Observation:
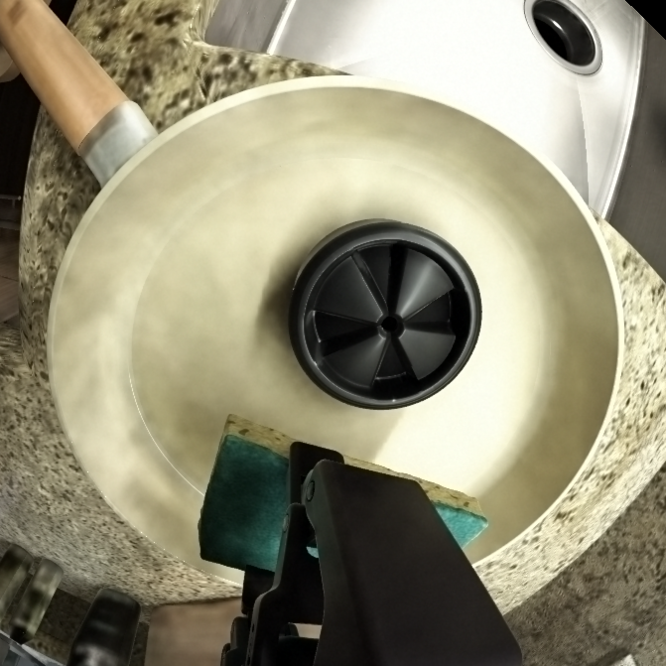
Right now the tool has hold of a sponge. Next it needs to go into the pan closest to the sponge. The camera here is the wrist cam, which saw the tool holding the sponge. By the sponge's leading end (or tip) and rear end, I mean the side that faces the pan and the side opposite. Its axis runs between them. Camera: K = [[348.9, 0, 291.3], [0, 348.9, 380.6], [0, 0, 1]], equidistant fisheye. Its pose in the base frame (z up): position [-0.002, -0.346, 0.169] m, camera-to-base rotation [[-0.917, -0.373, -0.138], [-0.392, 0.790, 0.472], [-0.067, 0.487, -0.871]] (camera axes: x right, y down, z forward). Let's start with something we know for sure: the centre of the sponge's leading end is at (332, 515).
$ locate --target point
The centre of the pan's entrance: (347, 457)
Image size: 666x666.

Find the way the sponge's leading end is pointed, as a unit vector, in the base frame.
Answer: [-0.11, 0.08, -0.99]
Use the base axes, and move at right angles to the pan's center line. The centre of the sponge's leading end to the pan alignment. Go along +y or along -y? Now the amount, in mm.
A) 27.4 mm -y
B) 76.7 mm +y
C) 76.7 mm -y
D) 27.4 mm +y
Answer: A
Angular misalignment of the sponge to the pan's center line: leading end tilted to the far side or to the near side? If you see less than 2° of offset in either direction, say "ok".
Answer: far side
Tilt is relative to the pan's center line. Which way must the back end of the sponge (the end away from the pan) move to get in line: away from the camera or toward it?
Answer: Away from the camera
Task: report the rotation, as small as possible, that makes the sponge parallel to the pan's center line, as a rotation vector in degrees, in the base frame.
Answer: [-5, -6, 0]
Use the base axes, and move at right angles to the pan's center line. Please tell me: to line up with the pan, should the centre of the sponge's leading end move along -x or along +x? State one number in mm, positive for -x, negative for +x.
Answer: -6.4
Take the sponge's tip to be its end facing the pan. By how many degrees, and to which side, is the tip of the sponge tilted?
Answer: 3° to the right
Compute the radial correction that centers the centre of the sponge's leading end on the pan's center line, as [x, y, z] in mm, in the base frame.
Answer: [6.4, -27.4, 0.0]
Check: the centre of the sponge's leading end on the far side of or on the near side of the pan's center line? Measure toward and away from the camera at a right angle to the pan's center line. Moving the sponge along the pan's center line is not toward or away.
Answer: far side
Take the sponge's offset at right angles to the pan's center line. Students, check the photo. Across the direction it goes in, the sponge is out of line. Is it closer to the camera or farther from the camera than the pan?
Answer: Farther
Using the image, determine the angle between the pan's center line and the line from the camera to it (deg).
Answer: 42
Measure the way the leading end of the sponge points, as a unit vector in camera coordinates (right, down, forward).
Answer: [0.13, -0.38, 0.92]
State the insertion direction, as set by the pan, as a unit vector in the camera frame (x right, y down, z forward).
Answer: [0.07, -0.49, 0.87]
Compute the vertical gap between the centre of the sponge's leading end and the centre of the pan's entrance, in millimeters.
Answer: 10.1
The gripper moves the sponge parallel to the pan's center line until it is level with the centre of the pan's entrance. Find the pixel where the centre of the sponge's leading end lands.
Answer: (331, 499)
